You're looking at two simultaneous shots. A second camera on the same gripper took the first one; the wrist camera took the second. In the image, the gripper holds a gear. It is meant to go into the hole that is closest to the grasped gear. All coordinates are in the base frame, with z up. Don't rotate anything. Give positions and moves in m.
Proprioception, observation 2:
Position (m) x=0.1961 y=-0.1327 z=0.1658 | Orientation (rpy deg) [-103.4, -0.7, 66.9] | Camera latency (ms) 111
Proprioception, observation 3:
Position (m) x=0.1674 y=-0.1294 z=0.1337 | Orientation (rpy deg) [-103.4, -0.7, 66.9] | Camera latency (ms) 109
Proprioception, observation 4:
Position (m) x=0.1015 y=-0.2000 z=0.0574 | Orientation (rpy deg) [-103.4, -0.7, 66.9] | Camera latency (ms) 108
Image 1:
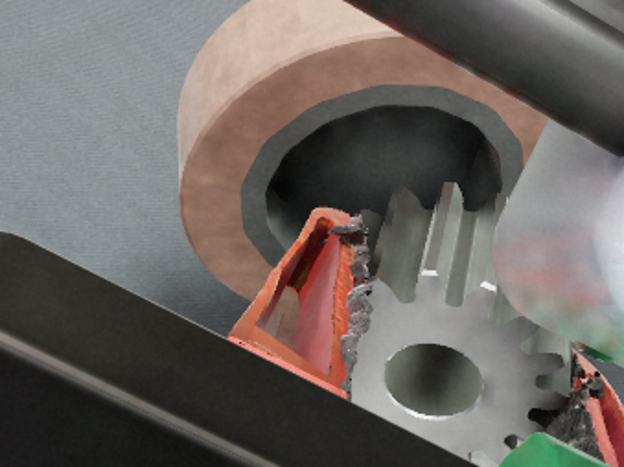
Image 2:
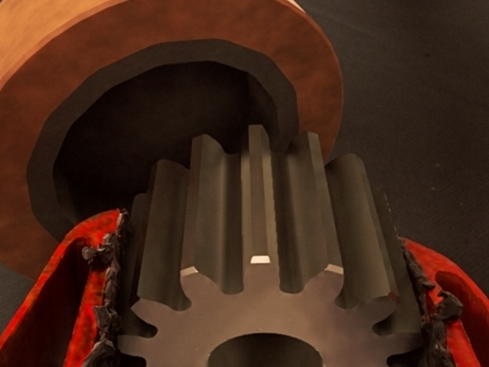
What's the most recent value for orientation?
[-103.4, -0.7, 66.9]
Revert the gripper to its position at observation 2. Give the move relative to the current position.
x=0.0946 y=0.0673 z=0.1084
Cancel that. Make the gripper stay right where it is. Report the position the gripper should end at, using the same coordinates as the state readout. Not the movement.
x=0.1015 y=-0.2000 z=0.0574
